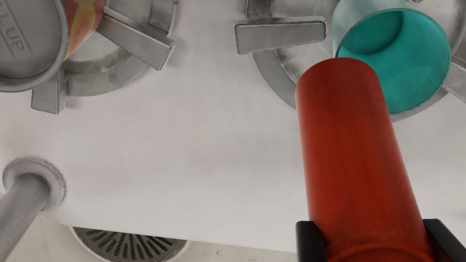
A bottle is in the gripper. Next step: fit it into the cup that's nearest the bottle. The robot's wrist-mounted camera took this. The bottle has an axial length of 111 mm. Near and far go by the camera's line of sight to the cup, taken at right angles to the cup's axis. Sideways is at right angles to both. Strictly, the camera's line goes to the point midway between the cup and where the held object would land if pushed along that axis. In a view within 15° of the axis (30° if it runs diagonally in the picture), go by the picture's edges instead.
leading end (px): (336, 90)
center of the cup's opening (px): (391, 64)
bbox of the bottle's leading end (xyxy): [294, 56, 379, 121]
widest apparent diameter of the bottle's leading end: 85 px
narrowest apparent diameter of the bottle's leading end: 63 px
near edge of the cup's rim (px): (373, 15)
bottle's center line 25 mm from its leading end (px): (345, 133)
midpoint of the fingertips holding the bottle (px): (365, 247)
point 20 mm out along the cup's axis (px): (401, 83)
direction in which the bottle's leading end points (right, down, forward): [0.01, -0.70, 0.72]
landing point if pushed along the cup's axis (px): (334, 82)
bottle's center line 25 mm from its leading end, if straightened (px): (343, 117)
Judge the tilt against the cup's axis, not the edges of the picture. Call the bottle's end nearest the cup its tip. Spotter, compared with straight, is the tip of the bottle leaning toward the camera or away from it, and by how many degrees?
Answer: Toward the camera, 16°
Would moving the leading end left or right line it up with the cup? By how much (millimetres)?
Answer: 24 mm right
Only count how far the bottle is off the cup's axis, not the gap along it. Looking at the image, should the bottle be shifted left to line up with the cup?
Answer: No
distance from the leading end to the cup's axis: 24 mm
